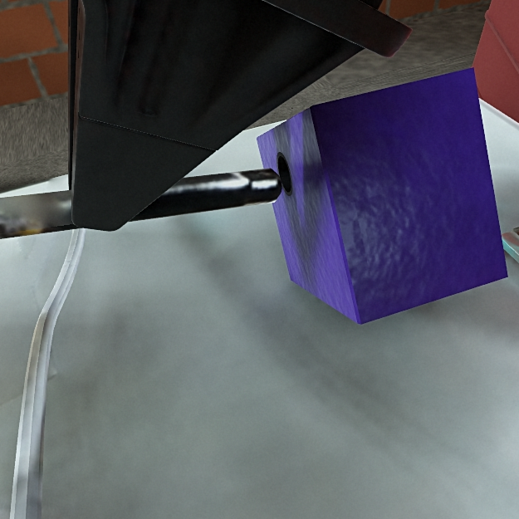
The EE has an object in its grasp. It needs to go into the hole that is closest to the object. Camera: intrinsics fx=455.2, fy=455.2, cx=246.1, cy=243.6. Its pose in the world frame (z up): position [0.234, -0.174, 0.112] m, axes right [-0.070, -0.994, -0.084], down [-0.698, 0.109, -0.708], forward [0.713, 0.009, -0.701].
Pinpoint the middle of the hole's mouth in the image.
(284, 174)
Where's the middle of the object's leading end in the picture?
(277, 184)
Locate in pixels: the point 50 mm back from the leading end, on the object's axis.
(97, 206)
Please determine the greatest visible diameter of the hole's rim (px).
37 px
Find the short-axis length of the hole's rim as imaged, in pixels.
10 px
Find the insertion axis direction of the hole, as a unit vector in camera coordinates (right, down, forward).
[0.95, -0.27, 0.16]
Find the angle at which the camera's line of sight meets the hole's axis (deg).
74°
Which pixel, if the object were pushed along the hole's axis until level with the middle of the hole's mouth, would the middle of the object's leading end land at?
(287, 182)
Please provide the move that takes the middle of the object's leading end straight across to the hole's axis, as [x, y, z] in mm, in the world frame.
[2.5, 0.6, 1.1]
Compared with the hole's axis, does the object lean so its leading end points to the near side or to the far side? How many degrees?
Far side, 7°
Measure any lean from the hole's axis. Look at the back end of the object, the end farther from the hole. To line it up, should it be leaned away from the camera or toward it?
Away
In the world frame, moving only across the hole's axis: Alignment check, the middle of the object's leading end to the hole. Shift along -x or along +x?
+x
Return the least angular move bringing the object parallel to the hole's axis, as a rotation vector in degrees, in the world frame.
[-10, -2, -1]
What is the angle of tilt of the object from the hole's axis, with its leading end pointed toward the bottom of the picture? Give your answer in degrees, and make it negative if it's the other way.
7
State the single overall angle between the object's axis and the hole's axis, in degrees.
10°
